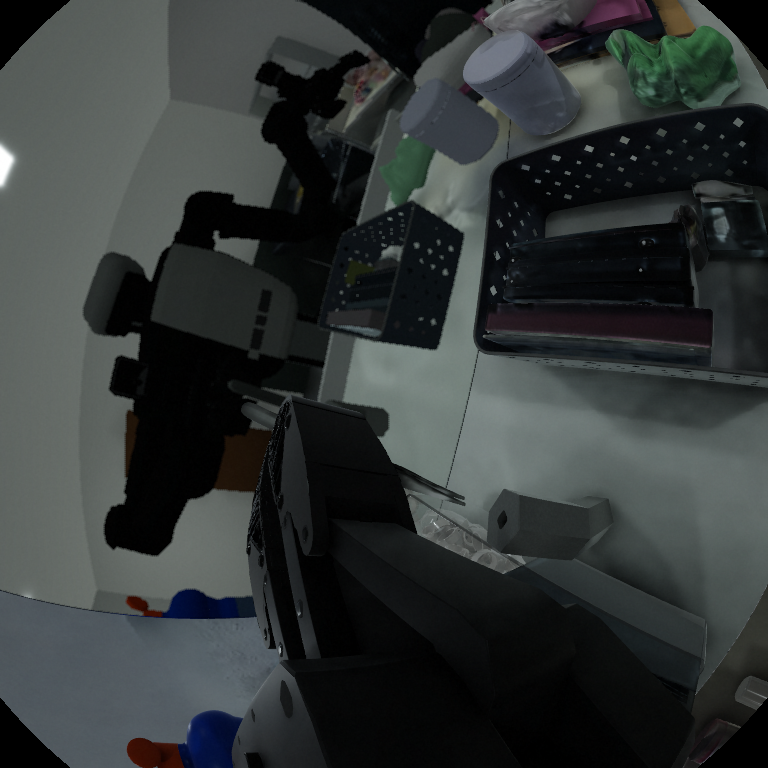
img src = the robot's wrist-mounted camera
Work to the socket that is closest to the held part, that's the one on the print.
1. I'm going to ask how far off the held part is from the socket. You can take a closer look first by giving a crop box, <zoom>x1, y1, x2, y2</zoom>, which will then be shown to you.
<zoom>400, 460, 520, 580</zoom>
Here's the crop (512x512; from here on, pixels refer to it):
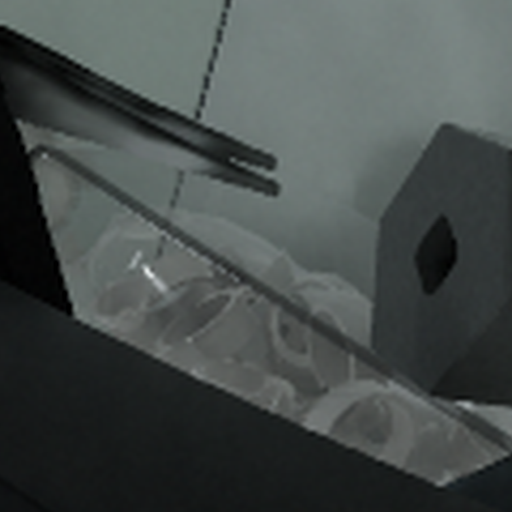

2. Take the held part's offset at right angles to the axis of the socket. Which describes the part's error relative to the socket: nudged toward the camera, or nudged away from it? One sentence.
It's nudged away from the camera.

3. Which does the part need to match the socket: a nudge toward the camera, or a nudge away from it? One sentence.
It needs a nudge toward the camera.

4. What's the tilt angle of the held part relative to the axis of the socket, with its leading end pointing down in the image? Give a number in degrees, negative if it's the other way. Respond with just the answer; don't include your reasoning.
7
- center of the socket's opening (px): [436, 255]
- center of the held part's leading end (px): [276, 177]
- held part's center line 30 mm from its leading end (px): [49, 91]
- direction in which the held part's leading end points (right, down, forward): [0.91, 0.40, 0.05]
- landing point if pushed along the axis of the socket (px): [412, 205]
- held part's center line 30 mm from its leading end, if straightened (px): [39, 121]
